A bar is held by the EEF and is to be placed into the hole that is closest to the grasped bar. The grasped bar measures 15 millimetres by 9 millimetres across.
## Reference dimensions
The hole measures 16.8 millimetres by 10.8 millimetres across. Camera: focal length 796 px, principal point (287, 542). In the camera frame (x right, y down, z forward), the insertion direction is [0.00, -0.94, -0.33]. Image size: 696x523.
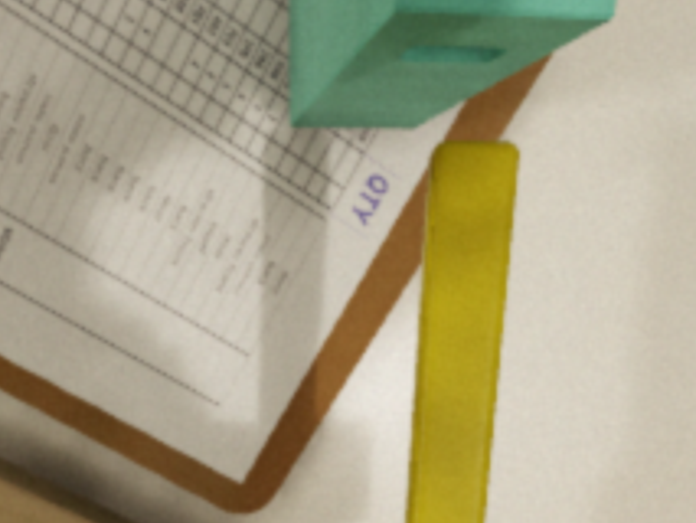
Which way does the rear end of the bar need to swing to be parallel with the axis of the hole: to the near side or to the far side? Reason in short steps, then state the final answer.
If it were straight, the bar would be seen about 83° from end-on
It's seen about 79° from end-on
Its rear end leans 83 - 79 = 4° to the near side, so its leading end points to the far side
Answer: Far side
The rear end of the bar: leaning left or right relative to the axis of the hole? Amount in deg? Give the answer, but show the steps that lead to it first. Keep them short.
Leading end at (474, 143)
50 mm back along its center line: (451, 430)
If it were straight, that would be at (456, 427)
The difference has a component of 4.6 px left
At about 5.28 px/mm, that's 4.6 / 5.28 = 0.9 mm
Its rear end leans asin(0.9 / 50) = 1° that way, so its leading end points right
Answer: 1° left
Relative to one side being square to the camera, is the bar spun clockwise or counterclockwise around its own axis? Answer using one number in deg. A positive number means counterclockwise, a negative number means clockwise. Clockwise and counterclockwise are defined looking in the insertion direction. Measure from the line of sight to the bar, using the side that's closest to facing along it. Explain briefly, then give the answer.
Across its leading end, its midline runs from (432, 142) to (516, 144)
Square to the camera, that would run from (432, 144) to (517, 142)
So it's rolled about 10° clockwise
Answer: -10
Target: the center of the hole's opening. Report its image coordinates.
(452, 54)
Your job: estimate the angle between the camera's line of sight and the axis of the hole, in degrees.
78
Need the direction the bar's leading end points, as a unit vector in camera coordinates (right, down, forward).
[0.02, -0.96, -0.27]
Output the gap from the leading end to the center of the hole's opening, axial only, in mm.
13.4
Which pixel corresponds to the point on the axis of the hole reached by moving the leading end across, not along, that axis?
(447, 143)
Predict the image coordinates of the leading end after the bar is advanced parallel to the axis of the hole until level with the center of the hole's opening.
(480, 56)
